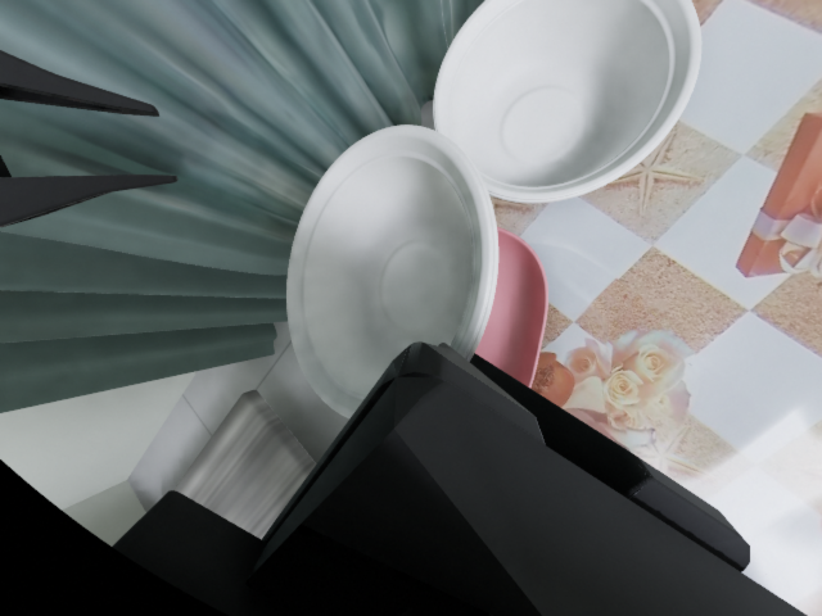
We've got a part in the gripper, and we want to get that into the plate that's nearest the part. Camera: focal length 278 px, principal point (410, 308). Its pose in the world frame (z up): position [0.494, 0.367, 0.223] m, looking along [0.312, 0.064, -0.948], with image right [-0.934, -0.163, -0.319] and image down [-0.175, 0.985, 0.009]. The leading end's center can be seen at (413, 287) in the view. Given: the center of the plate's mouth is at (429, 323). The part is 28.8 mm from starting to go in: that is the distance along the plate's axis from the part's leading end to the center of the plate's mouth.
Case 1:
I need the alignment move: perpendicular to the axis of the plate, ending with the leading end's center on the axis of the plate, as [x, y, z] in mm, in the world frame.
[-5.9, 22.8, 0.0]

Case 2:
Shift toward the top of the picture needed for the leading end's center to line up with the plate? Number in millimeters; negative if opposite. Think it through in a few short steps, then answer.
Leading end at (413, 287), plate at (429, 323)
Gap along the axis ≈ 28.8 mm
Pushed straight in, it lands at (426, 289)
Its miss has a component of 33.7 px toward the top of the picture
Scale that way ≈ 1.44 px/mm
Offset = 33.7 / 1.44 = 23.4 mm
So: -23.4

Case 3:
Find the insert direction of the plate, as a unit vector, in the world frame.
[0.00, 0.00, -1.00]

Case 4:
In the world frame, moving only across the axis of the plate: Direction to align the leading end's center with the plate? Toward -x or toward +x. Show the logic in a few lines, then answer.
Move toward the bottom of the picture ≈ 23.5 mm, along [-0.19, 0.98, 0.00]
Move further from the camera ≈ -1.5 mm, along [0.98, 0.19, 0.00]
x: 23.5 × -0.19 + -1.5 × 0.98 = -5.9 mm
So: -x

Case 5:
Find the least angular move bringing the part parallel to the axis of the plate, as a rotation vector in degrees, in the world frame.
[-1, -22, 0]

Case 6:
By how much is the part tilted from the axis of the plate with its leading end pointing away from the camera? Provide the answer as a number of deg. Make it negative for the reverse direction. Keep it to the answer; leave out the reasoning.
-21
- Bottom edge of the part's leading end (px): (411, 353)
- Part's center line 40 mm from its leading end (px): (362, 276)
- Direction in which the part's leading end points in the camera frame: [0.64, 0.07, 0.77]
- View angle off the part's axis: 40 deg
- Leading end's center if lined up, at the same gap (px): (416, 326)
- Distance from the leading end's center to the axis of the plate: 23.5 mm
